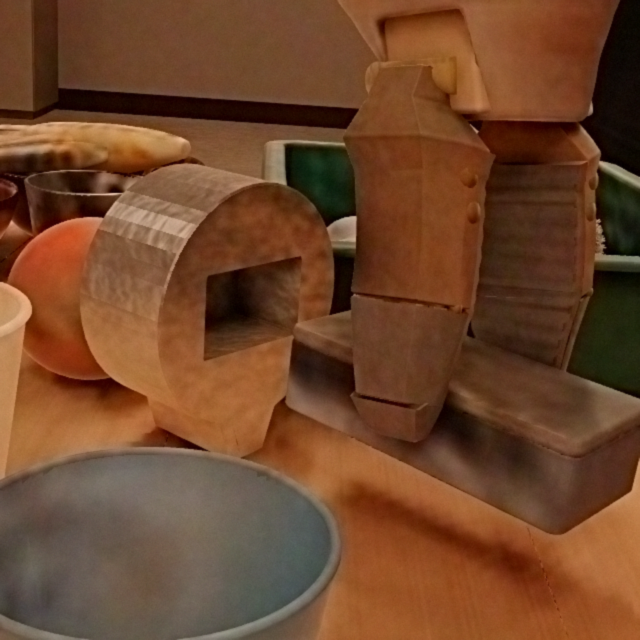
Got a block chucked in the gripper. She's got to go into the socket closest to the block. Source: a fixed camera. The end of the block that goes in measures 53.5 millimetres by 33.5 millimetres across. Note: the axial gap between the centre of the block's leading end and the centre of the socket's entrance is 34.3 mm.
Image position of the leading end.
[331, 351]
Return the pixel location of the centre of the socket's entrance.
[254, 306]
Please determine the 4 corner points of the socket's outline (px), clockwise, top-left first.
[206, 276], [302, 255], [296, 333], [203, 361]
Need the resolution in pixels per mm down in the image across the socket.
2.4
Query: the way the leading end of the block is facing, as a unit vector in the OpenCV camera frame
[-0.74, -0.30, 0.61]
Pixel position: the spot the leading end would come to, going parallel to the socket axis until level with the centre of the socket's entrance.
[269, 329]
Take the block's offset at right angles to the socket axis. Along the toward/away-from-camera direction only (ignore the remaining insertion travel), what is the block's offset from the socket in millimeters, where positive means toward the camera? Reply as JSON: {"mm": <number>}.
{"mm": -13.7}
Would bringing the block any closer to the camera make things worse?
No
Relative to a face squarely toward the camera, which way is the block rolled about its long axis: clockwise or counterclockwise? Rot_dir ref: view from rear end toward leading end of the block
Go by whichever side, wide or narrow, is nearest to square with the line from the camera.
counterclockwise
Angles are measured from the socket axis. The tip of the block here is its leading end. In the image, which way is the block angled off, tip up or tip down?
Tip up
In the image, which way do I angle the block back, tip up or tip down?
Tip down
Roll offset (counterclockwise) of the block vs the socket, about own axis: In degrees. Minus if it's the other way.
-1
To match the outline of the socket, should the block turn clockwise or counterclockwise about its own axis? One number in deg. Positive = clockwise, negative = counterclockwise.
-1
